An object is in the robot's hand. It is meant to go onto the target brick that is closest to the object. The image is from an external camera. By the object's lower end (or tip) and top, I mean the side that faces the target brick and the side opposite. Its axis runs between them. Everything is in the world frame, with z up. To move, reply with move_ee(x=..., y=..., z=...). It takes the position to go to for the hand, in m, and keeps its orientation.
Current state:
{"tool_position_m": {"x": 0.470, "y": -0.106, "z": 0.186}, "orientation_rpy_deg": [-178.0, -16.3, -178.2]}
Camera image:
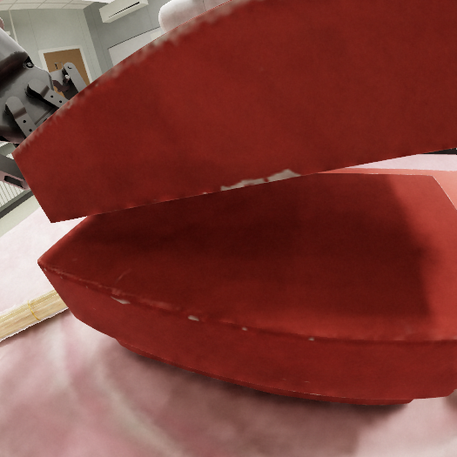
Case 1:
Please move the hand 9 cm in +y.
move_ee(x=0.470, y=-0.016, z=0.186)
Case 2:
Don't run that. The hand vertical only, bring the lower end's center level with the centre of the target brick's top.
move_ee(x=0.470, y=-0.106, z=0.151)
